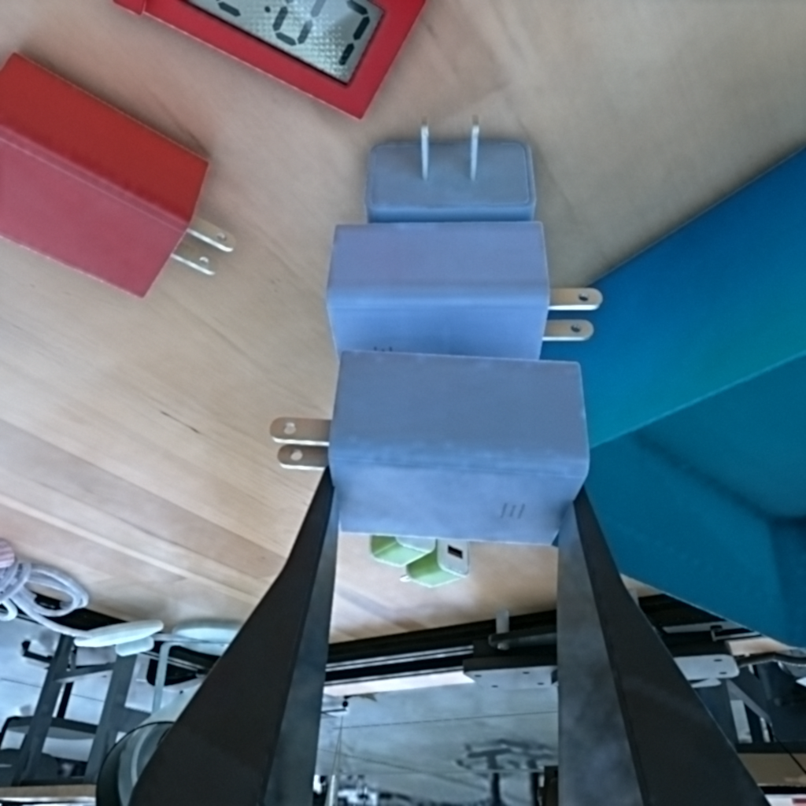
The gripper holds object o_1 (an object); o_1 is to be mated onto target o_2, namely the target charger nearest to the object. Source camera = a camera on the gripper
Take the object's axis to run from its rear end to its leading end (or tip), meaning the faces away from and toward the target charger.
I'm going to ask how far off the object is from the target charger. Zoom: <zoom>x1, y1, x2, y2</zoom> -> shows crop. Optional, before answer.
<zoom>260, 170, 700, 610</zoom>
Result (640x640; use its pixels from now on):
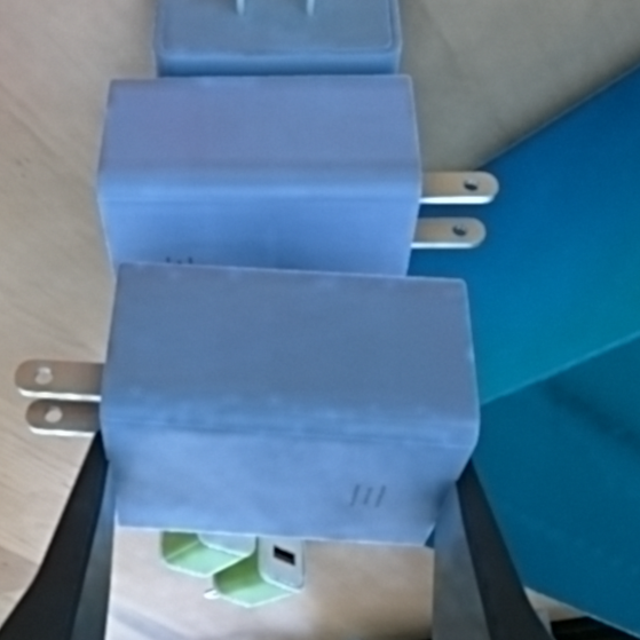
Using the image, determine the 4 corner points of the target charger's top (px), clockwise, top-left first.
(94, 191), (424, 190), (395, 337), (124, 336)
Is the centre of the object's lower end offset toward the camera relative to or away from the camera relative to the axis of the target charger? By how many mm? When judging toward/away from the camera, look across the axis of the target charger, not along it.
Away, 1 mm
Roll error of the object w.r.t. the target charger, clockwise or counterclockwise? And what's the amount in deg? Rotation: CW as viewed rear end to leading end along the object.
Clockwise, 4 degrees
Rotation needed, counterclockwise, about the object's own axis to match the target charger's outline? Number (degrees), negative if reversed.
4
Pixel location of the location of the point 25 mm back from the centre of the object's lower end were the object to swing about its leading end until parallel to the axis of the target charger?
(281, 468)
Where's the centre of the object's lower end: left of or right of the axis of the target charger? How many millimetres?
Right, 4 mm
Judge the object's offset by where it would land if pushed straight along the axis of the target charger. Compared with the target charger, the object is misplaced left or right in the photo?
Right
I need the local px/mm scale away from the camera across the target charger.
3.4
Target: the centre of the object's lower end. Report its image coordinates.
(281, 338)
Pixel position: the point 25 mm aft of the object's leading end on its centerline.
(278, 468)
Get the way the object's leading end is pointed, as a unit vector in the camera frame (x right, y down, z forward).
[0.06, -0.83, 0.55]
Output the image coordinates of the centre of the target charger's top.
(258, 271)
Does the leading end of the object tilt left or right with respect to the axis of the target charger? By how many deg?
Right, 1 degree
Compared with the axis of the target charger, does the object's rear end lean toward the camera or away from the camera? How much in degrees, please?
Away, 1 degree
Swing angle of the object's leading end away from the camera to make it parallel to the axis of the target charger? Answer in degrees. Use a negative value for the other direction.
1
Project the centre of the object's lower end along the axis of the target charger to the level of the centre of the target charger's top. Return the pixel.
(281, 274)
